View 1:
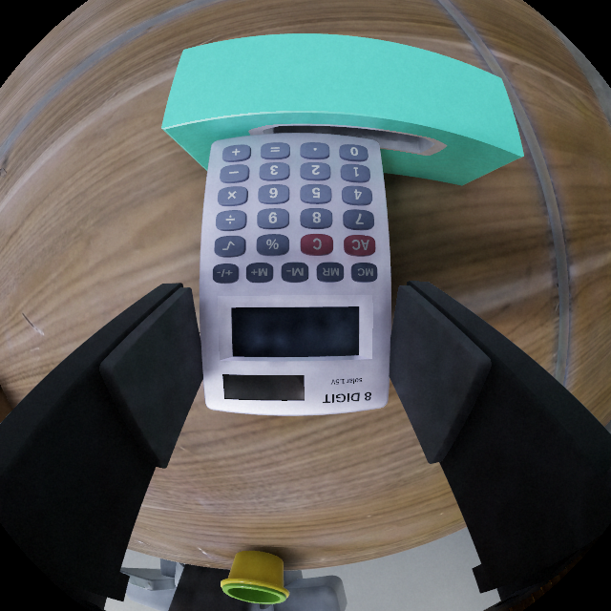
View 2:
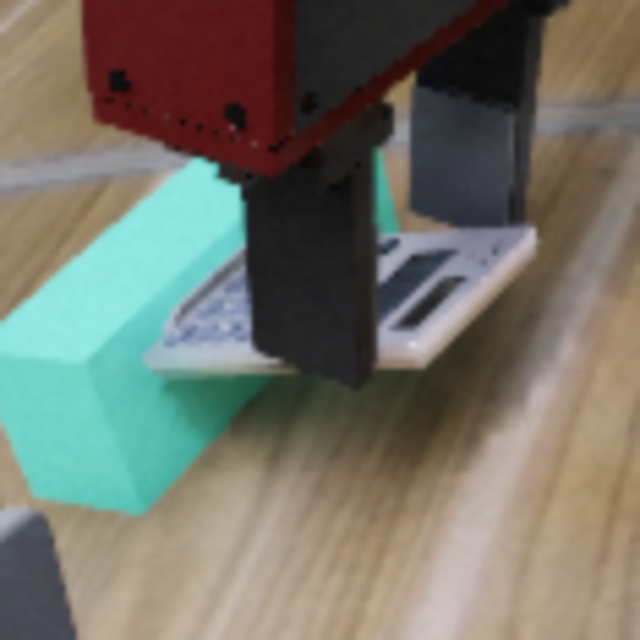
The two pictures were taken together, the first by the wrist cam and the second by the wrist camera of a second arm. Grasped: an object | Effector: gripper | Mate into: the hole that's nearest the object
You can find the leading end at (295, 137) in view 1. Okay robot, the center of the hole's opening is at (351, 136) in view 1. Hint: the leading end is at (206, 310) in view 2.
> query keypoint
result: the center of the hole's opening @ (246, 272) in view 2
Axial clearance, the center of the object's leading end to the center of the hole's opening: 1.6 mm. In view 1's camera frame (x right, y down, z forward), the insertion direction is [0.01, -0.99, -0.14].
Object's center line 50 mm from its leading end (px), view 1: (295, 286)
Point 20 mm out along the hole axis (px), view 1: (353, 189)
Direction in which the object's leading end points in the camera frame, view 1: [-0.01, -1.00, -0.01]
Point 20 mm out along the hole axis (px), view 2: (306, 277)
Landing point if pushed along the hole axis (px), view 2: (202, 309)
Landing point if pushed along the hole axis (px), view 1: (295, 133)
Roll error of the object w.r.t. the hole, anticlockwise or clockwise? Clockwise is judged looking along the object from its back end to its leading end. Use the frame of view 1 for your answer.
Clockwise
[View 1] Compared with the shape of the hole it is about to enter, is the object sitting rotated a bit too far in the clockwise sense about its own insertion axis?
Yes
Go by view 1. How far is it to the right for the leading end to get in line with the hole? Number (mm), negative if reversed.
18.7
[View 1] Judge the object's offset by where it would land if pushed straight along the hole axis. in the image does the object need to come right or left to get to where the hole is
right
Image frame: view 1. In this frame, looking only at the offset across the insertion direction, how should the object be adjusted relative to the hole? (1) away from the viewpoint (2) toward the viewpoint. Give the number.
1
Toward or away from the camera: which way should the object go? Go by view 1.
Away from the camera
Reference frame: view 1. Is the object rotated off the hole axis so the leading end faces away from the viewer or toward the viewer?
Away
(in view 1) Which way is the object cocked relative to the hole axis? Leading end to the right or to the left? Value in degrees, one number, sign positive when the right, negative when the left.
-1
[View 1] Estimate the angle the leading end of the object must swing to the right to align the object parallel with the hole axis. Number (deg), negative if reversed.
1
